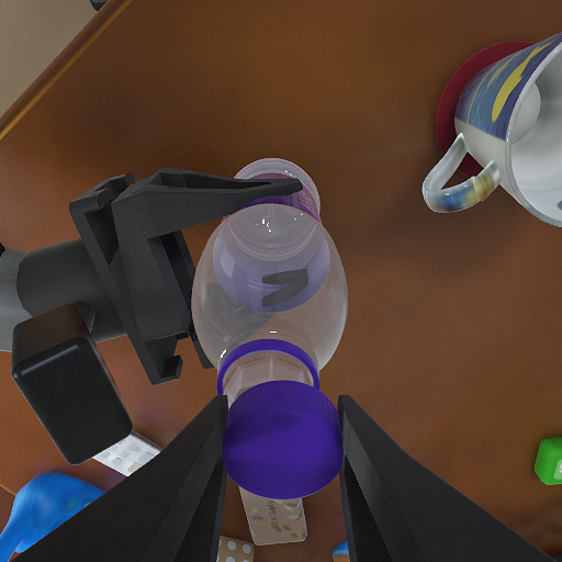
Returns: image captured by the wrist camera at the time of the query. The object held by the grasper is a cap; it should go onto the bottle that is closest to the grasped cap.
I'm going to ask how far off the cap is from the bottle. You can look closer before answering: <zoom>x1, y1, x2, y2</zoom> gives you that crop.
<zoom>180, 322, 420, 562</zoom>
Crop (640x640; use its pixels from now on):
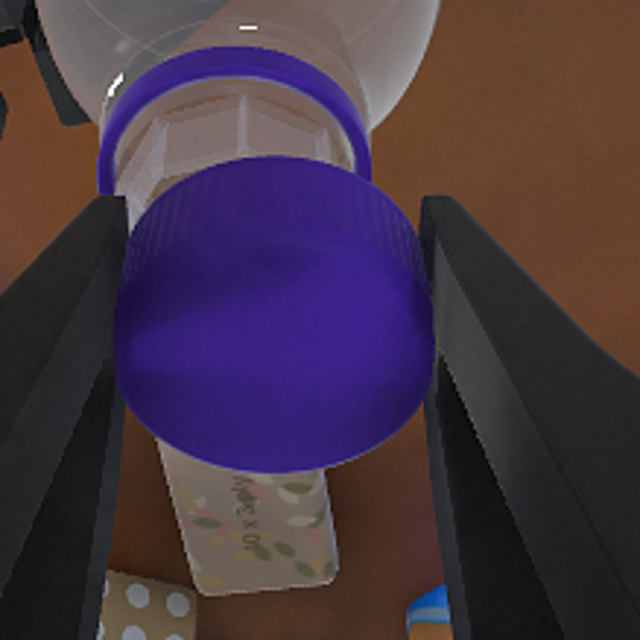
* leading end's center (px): (273, 275)
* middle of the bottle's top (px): (233, 247)
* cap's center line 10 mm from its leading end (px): (273, 356)
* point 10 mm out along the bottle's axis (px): (231, 327)
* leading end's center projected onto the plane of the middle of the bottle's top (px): (273, 268)
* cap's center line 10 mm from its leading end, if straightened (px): (275, 357)
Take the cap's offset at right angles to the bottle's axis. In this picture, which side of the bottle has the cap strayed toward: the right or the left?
It has strayed toward the right.
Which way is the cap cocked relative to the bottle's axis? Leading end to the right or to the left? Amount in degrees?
right, 1 degree
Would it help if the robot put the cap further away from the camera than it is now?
No
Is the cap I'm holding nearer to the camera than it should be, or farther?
It's farther than it should be.
